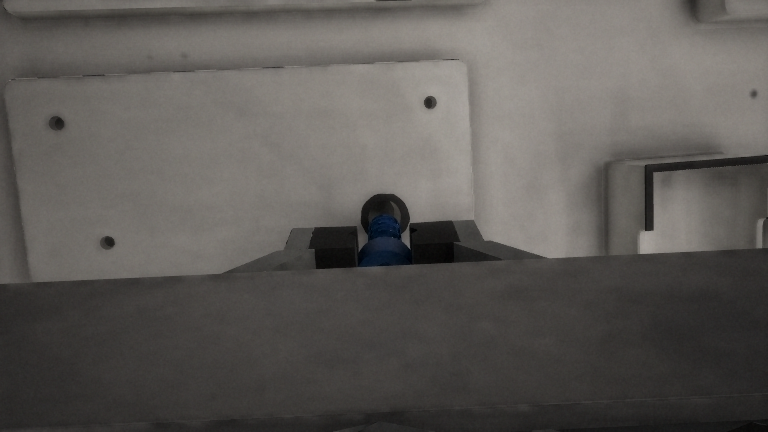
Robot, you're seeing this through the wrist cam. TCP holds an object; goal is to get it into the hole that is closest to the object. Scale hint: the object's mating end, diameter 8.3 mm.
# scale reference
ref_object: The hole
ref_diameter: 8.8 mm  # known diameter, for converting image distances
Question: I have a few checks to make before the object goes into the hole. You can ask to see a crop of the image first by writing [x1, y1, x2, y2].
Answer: [330, 180, 440, 290]
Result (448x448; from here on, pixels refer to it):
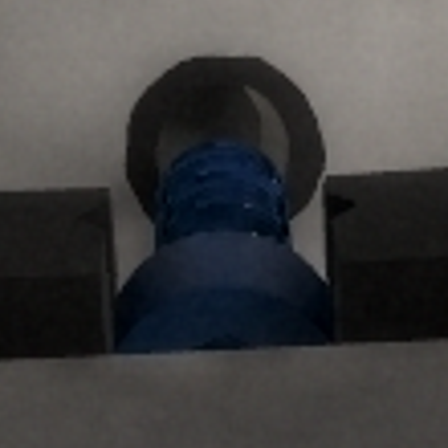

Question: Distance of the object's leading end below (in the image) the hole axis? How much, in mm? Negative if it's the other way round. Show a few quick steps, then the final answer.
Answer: Leading end at (221, 198), hole at (224, 152)
Gap along the axis ≈ 3.6 mm
Pushed straight in, it lands at (211, 190)
Its miss has a component of 38.1 px toward the bottom of the picture
Scale that way ≈ 15.46 px/mm
Offset = 38.1 / 15.46 = 2.5 mm
Final answer: 2.5

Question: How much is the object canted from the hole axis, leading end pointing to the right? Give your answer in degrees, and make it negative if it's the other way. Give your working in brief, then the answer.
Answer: Leading end at (221, 198)
20 mm back along its center line: (222, 328)
If it were straight, that would be at (284, 248)
The difference has a component of 59.8 px to the left
At about 17.81 px/mm, that's 59.8 / 17.81 = 3.4 mm
Its rear end leans asin(3.4 / 20) = 10° that way, so its leading end points to the right
Final answer: 10

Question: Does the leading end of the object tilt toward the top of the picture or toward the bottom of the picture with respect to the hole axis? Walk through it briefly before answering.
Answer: Leading end at (221, 198)
20 mm back along its center line: (222, 328)
If it were straight, that would be at (284, 248)
The difference has a component of 80.8 px toward the bottom of the picture
At about 17.87 px/mm, that's 80.8 / 17.87 = 4.5 mm
Its rear end leans asin(4.5 / 20) = 13° that way, so its leading end points toward the top of the picture
Final answer: up

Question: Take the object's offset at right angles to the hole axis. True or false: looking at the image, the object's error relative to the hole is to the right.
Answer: False

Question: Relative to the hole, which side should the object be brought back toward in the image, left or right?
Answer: Right

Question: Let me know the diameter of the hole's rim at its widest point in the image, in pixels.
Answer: 137

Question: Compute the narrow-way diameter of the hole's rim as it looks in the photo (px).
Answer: 132

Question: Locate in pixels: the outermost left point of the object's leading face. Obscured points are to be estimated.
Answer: (155, 195)

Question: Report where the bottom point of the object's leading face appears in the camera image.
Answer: (221, 259)

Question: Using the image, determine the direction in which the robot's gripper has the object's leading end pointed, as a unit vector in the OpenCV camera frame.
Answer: [0.00, -0.34, 0.94]
